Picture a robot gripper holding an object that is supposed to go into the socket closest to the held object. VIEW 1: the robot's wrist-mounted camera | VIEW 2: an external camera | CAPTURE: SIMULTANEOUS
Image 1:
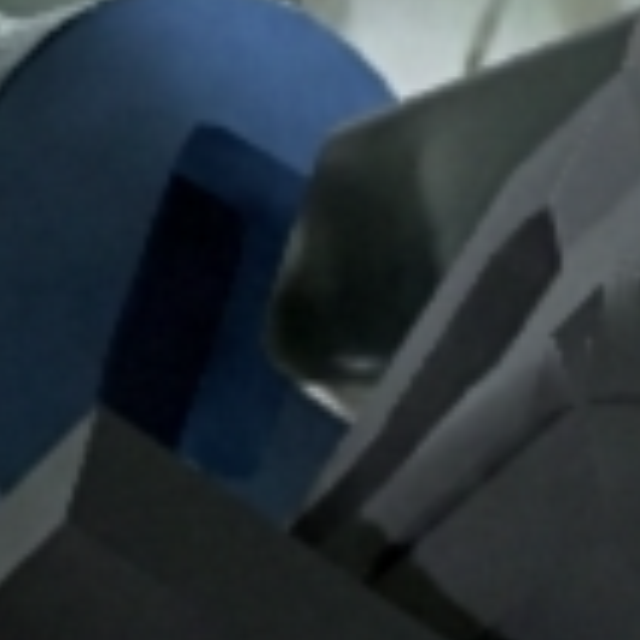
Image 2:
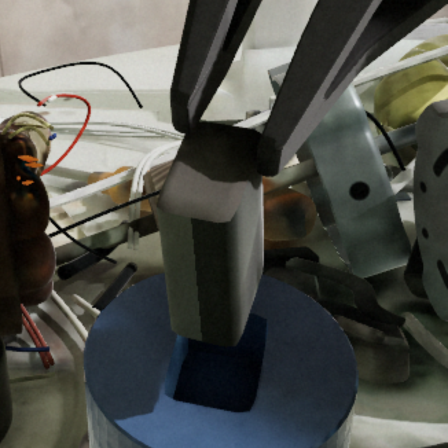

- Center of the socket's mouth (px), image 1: [223, 299]
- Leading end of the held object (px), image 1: [340, 278]
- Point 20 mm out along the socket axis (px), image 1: [370, 277]
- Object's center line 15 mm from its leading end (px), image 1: [473, 232]
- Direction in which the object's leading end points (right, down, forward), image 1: [-0.67, 0.35, 0.65]
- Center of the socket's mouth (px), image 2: [217, 355]
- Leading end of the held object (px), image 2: [218, 298]
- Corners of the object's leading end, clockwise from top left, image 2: [201, 248], [267, 262], [237, 354], [168, 336]
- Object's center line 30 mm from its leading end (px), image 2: [211, 191]
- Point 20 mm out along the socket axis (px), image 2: [219, 281]
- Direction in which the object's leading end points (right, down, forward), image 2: [0.18, 0.72, 0.67]
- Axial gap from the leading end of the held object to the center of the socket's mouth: 1.59 cm
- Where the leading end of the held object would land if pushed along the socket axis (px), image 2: [217, 356]
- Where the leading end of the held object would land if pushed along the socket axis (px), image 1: [224, 295]
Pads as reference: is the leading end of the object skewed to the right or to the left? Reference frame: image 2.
Right
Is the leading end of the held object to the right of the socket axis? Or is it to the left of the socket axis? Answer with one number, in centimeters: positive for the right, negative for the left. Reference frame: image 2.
-0.01
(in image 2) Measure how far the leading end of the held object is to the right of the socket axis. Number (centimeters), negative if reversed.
-0.01
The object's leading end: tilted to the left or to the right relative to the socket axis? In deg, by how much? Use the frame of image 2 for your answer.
Right, 3 degrees
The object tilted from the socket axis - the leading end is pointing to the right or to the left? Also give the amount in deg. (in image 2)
Right, 3 degrees
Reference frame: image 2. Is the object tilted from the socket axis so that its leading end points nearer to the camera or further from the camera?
Further
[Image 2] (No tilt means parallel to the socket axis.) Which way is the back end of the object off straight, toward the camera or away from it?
Toward the camera, by 9°.
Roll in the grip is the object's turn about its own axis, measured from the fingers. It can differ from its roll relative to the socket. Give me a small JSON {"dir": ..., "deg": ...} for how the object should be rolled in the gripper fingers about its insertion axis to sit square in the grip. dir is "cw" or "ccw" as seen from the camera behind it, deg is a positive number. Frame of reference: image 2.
{"dir": "cw", "deg": 5}
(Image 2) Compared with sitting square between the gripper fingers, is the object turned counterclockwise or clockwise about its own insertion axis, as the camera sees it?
Counterclockwise
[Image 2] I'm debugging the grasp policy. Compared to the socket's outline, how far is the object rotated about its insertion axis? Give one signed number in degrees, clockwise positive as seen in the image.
6°
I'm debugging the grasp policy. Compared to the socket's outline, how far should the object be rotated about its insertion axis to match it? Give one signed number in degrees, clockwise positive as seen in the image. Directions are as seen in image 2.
-6°
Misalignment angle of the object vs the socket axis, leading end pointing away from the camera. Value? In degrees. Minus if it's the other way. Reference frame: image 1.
-7
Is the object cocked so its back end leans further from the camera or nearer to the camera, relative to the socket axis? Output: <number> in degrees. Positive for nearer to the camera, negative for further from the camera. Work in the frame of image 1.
-7
